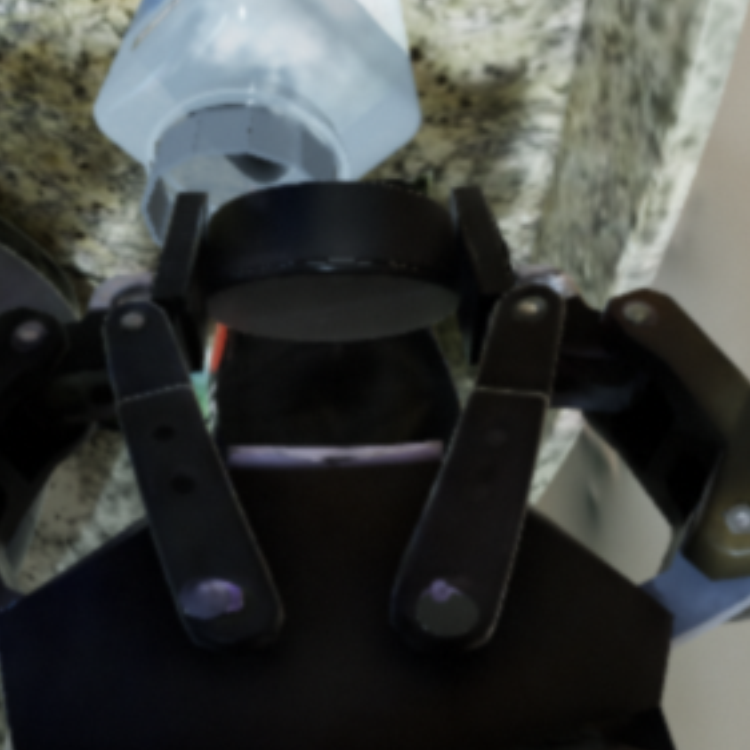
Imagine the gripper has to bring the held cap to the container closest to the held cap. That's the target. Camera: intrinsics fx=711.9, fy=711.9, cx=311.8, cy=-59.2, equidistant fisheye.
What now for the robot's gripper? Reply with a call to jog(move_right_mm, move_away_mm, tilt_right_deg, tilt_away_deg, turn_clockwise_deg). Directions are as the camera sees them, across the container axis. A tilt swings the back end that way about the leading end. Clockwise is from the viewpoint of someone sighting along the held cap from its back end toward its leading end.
jog(-21.3, 11.6, -2, -19, 0)
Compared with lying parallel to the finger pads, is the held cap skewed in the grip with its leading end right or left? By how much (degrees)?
0°
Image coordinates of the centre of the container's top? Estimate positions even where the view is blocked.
(240, 222)
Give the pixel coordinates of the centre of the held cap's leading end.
(330, 233)
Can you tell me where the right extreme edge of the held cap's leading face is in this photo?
(452, 231)
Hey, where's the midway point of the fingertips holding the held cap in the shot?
(330, 215)
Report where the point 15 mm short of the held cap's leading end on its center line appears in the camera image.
(332, 295)
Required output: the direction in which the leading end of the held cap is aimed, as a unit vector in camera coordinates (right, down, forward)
[0.00, -0.70, 0.72]
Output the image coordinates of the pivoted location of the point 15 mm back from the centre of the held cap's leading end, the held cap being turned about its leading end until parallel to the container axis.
(331, 285)
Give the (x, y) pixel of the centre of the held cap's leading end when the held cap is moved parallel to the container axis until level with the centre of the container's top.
(330, 195)
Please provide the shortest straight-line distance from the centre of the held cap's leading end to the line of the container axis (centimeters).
2.42 cm
